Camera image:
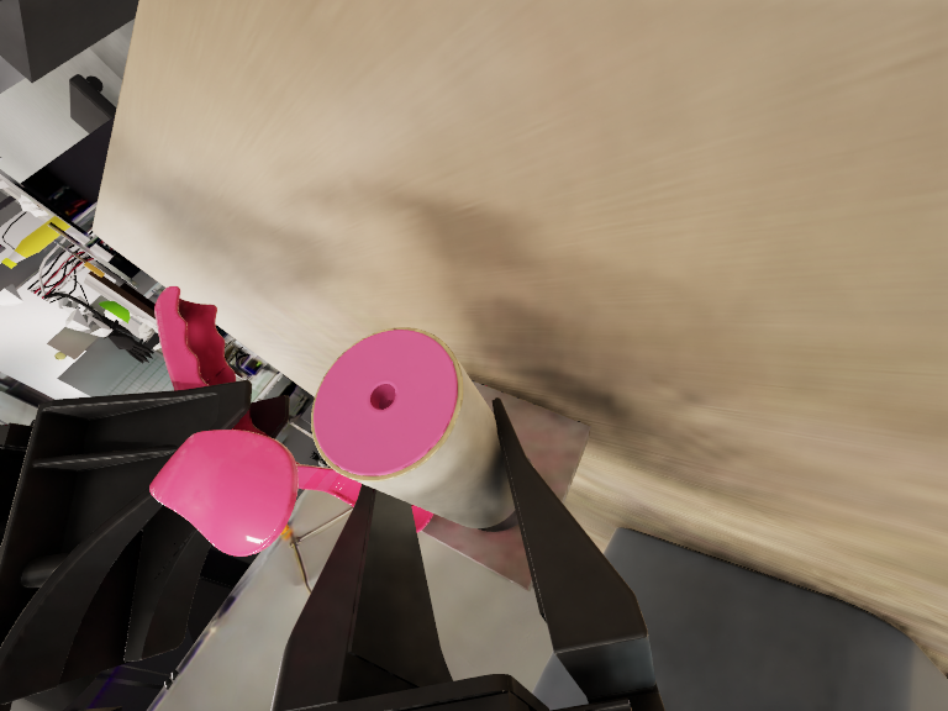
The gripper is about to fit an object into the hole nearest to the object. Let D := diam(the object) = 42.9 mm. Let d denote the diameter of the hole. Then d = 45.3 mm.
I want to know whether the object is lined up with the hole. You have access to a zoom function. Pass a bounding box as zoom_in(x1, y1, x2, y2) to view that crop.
zoom_in(360, 320, 630, 590)
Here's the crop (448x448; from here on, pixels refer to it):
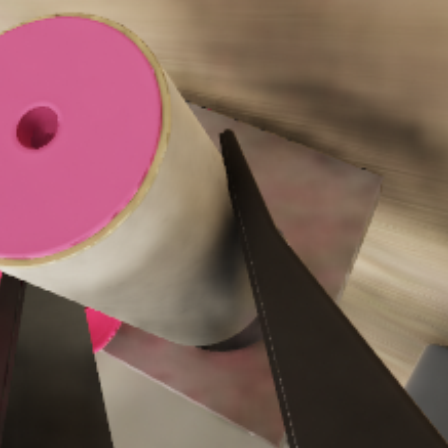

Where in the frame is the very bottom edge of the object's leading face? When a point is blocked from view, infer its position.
x=200, y=346

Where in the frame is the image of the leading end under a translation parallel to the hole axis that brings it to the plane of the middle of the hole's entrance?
x=210, y=282

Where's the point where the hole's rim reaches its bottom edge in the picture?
x=222, y=351

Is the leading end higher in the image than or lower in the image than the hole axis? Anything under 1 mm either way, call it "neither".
lower

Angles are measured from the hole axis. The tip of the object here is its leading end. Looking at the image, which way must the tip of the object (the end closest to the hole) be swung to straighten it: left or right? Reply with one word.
left

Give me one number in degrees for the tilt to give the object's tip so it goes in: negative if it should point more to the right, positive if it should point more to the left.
+6°

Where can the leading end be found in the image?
x=199, y=263

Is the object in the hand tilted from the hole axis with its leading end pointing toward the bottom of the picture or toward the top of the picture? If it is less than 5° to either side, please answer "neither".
neither

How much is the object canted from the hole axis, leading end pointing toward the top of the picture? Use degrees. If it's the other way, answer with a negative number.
2

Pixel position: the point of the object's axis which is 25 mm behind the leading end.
x=173, y=241

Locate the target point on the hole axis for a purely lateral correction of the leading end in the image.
x=210, y=252

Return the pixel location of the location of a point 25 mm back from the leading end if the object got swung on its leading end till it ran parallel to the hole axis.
x=184, y=238

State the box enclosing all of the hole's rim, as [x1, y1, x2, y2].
[148, 201, 295, 351]

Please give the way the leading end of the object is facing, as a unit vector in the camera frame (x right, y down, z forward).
[0.27, 0.46, 0.85]

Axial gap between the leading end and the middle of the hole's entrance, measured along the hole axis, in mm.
Unclear when looking along the axis: roughly 19 to 43 mm. A side view would settle it.
